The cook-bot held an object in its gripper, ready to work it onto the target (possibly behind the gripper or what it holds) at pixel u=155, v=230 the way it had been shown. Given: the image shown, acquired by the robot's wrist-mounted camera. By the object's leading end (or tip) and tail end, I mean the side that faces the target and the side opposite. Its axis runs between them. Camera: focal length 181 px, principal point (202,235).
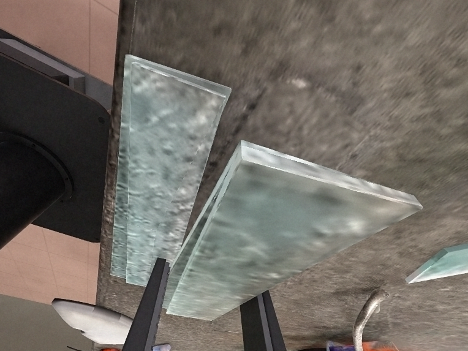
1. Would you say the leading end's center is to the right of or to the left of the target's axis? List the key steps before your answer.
Leading end at (203,278), target at (155,230)
Gap along the axis ≈ 28.3 mm
Pushed straight on, it lands at (206,241)
Its miss has a component of 51.6 px right
Scale that way ≈ 1.54 px/mm
Offset = 51.6 / 1.54 = 33.5 mm
=> Right
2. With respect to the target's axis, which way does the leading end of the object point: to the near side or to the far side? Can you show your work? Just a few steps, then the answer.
If it were straight, the object would be seen about 58° from end-on
It's seen about 69° from end-on
Its tail end leans 69 - 58 = 11° to the far side, so its leading end points to the near side
=> Near side
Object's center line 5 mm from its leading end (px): (202,286)
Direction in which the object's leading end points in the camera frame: [0.10, -0.82, 0.56]
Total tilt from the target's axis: 11 degrees
